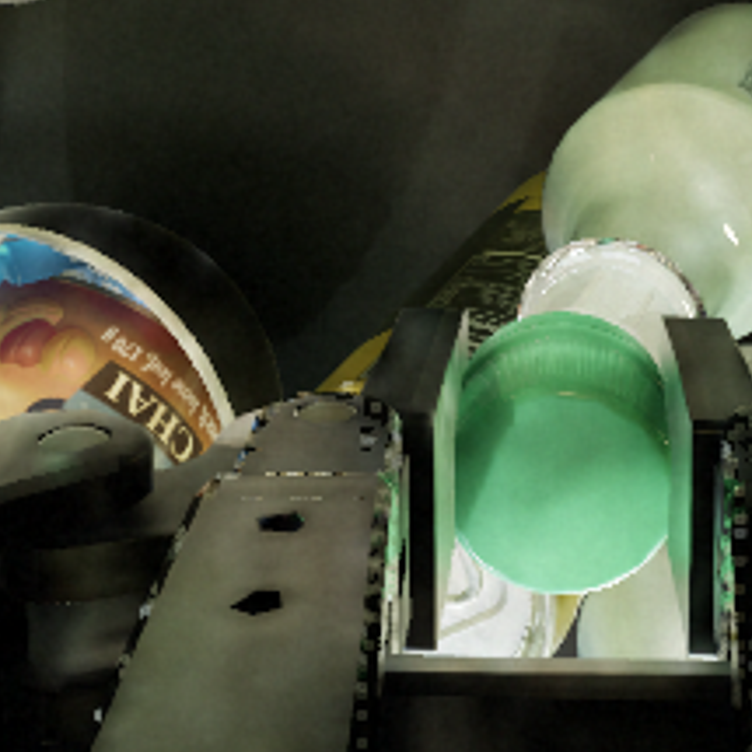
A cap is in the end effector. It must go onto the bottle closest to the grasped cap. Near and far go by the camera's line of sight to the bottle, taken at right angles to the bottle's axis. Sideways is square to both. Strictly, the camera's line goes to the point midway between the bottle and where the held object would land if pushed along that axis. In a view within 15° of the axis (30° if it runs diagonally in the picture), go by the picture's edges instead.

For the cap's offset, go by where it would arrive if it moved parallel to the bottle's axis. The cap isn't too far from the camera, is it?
No, it isn't.

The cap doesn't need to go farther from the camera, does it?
Yes, it does.
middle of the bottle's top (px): (582, 385)
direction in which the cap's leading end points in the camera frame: [0.01, -0.26, 0.97]
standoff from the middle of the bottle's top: 9.7 mm
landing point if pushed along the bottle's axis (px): (582, 373)
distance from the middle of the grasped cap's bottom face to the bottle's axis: 1.7 mm
